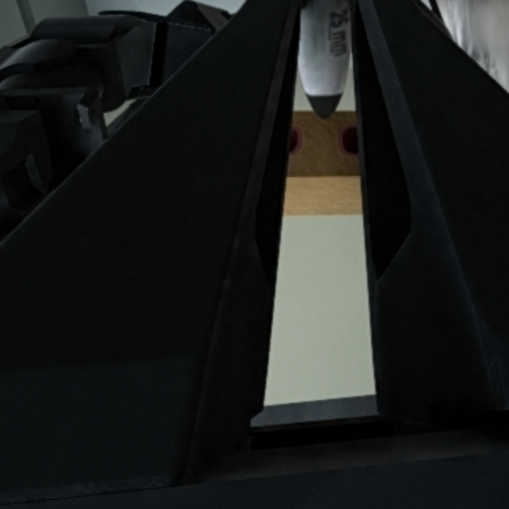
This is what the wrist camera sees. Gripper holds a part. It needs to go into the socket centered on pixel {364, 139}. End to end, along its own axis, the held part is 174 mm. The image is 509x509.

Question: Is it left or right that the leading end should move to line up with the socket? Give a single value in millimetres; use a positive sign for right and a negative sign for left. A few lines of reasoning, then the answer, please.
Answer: Leading end at (324, 114), socket at (364, 139)
Gap along the axis ≈ 7.3 mm
Pushed straight in, it lands at (324, 128)
Its miss has a component of 40.5 px left
Scale that way ≈ 3.18 px/mm
Offset = 40.5 / 3.18 = 12.7 mm
Final answer: 12.7
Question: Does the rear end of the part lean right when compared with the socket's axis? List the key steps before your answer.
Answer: Leading end at (324, 114)
30 mm back along its center line: (322, 44)
If it were straight, that would be at (326, 44)
The difference has a component of 4.3 px left
At about 3.69 px/mm, that's 4.3 / 3.69 = 1.2 mm
Its rear end leans asin(1.2 / 30) = 2° that way, so its leading end points right
Final answer: No
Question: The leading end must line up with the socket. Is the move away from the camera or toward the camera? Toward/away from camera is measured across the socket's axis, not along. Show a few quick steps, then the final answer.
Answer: Leading end at (324, 114), socket at (364, 139)
Gap along the axis ≈ 7.3 mm
Pushed straight in, it lands at (324, 128)
Its miss has a component of 8.4 px away from the camera
Scale that way ≈ 2.98 px/mm
Offset = 8.4 / 2.98 = 2.8 mm
Final answer: Toward
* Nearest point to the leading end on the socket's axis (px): (365, 125)
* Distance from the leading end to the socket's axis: 13.0 mm
